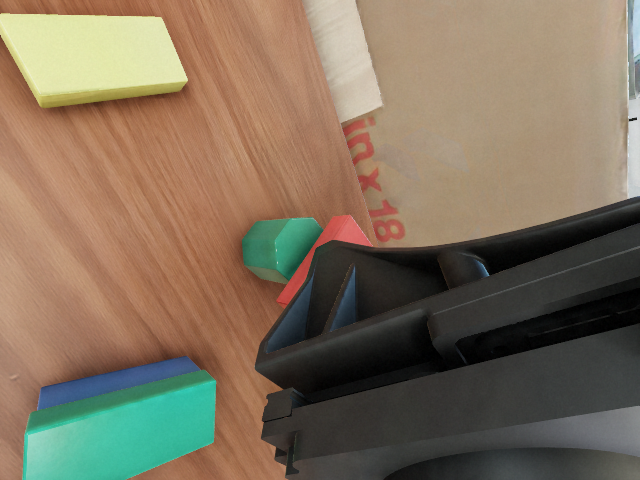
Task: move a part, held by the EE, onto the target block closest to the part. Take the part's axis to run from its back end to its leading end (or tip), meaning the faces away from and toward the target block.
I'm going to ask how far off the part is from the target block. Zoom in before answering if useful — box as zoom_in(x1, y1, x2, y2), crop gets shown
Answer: zoom_in(210, 190, 410, 390)
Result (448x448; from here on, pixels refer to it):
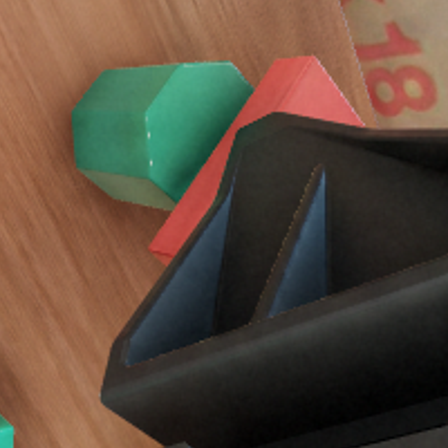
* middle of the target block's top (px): (211, 136)
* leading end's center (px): (248, 181)
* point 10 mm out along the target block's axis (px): (237, 138)
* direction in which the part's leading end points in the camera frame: [-0.66, 0.00, 0.75]
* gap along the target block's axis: 4.5 mm
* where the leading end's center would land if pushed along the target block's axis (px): (236, 179)
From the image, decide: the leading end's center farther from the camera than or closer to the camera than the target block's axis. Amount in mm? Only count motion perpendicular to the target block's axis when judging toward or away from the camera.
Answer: 9.7 mm farther
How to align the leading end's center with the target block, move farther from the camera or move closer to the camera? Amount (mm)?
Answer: 9.7 mm closer
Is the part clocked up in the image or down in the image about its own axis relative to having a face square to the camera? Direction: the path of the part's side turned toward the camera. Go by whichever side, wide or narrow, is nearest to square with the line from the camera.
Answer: up
